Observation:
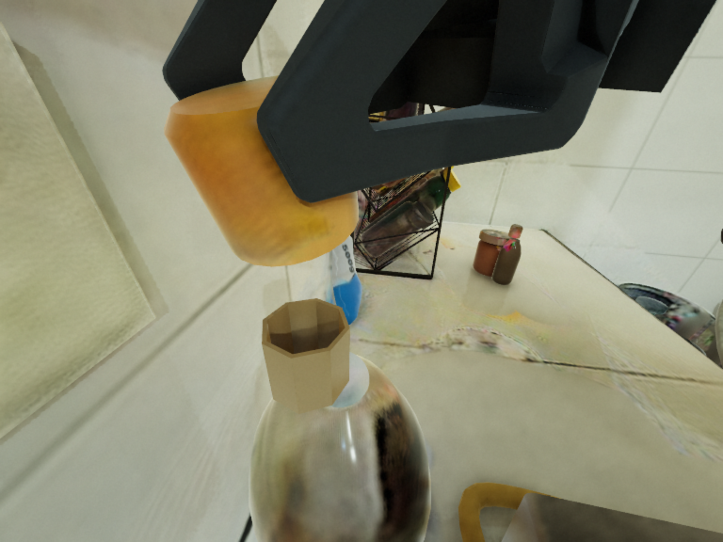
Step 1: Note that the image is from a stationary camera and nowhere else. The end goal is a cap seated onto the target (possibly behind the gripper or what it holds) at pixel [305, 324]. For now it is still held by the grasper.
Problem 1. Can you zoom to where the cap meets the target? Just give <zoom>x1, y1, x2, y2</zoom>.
<zoom>150, 0, 530, 380</zoom>
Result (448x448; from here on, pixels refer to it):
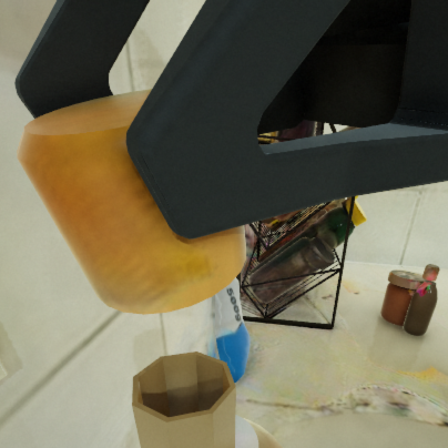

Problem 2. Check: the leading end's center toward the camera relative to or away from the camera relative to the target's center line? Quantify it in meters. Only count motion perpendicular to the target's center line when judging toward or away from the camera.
0.0000 m

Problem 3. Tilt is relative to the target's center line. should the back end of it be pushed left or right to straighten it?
right

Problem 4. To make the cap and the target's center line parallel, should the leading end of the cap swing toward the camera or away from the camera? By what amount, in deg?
Toward, 12.8 deg

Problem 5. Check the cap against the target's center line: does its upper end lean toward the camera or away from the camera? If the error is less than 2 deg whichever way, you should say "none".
Toward

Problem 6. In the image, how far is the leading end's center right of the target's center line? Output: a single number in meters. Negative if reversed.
-0.0003

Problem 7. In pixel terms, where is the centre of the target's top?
(183, 381)

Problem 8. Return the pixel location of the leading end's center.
(171, 260)

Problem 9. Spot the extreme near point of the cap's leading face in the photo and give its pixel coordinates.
(179, 309)

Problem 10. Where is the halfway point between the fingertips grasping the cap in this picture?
(92, 158)

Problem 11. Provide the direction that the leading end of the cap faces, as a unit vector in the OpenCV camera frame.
[0.11, 0.71, 0.70]

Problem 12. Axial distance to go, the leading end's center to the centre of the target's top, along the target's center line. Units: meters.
0.0344 m

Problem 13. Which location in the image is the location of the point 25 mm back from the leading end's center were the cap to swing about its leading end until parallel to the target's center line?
(158, 126)

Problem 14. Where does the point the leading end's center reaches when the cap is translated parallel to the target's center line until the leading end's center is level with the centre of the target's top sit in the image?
(182, 382)
